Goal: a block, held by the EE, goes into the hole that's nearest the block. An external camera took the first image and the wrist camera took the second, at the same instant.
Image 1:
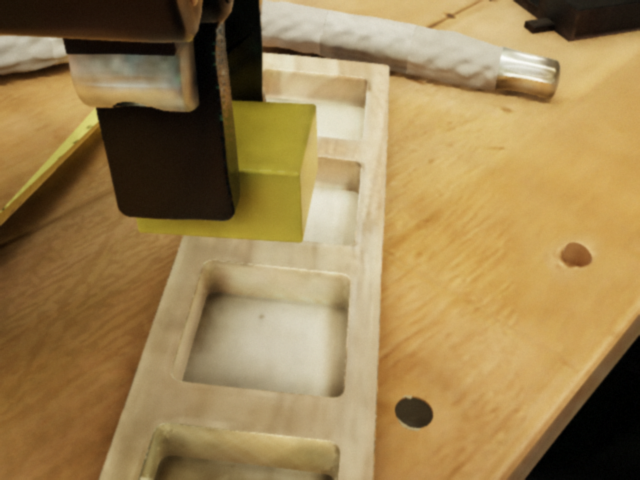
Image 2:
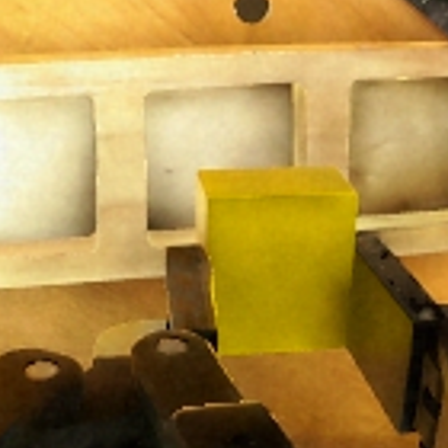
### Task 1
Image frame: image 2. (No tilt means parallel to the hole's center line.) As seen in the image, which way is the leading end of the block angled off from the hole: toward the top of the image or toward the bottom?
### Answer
top

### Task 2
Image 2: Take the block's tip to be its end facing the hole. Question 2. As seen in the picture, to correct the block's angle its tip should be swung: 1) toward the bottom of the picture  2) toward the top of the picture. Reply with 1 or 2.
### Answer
1

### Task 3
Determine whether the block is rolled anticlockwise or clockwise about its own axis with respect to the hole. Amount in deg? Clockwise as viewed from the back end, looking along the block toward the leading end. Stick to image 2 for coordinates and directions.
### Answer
clockwise, 1 degree

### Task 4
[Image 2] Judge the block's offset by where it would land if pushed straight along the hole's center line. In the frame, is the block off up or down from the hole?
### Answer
down

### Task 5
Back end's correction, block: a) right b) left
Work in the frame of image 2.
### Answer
a

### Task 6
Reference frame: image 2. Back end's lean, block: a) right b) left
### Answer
b
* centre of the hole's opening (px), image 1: [267, 323]
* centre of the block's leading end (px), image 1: [233, 199]
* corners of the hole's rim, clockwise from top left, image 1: [204, 259], [352, 275], [343, 399], [168, 380]
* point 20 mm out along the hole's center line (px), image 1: [270, 262]
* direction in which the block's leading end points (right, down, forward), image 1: [-0.01, 0.80, 0.59]
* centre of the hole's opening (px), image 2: [226, 165]
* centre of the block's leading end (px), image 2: [265, 243]
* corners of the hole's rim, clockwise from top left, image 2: [141, 89], [305, 81], [305, 235], [147, 248]
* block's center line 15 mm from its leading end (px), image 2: [280, 274]
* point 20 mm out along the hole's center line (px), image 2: [247, 185]
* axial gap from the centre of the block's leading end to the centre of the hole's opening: 36 mm
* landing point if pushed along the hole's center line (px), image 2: [225, 198]
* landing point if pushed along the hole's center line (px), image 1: [234, 318]
